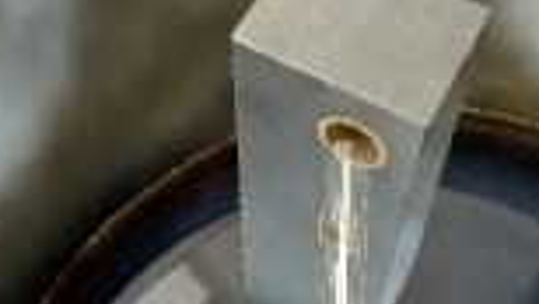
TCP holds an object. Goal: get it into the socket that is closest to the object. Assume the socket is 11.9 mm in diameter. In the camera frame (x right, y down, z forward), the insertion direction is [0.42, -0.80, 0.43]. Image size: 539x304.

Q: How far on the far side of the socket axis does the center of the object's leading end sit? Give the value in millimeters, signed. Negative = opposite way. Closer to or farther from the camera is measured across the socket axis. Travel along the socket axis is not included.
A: 0

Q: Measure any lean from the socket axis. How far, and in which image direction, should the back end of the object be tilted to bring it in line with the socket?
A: 23° to the left

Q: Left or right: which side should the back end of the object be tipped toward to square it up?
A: Left
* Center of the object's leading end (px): [348, 150]
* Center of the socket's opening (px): [352, 143]
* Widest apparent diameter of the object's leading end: 42 px
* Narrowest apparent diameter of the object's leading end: 23 px
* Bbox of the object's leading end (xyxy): [326, 138, 369, 161]
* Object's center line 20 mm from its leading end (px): [343, 245]
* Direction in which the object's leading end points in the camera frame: [0.02, -0.90, 0.44]
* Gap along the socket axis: 2 mm
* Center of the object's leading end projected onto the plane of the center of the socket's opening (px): [352, 142]
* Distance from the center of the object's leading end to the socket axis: 0 mm
